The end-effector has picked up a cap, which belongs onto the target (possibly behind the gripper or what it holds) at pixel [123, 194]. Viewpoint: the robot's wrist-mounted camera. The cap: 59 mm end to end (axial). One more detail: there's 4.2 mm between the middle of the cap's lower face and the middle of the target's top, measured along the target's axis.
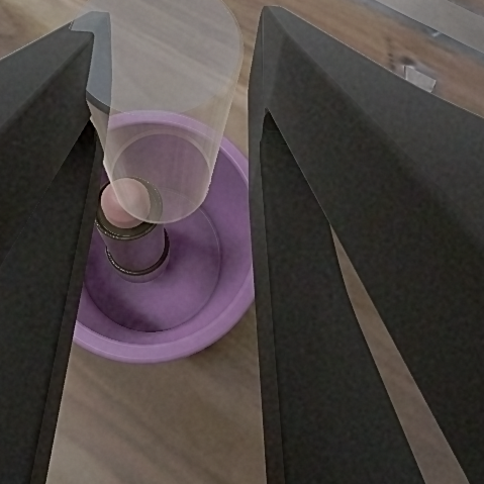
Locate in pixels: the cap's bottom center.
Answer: [161, 177]

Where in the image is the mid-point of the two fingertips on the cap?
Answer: [181, 50]

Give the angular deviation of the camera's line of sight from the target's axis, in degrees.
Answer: 16°

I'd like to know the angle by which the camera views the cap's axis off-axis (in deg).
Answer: 15°

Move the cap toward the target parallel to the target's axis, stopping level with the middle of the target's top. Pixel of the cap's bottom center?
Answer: [161, 183]

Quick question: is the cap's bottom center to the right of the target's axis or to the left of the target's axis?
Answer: right

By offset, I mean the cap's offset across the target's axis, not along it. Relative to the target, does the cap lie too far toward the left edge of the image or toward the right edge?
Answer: It lies too far toward the right edge.

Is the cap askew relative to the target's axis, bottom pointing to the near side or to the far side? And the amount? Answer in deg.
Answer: far side, 3°

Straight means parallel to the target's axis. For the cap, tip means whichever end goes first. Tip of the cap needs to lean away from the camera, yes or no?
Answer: No

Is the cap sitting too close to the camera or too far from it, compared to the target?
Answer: Too far

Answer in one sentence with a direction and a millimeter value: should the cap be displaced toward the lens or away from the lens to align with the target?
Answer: It should be displaced 1.5 mm toward the lens.

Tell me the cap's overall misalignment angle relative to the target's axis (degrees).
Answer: 3°
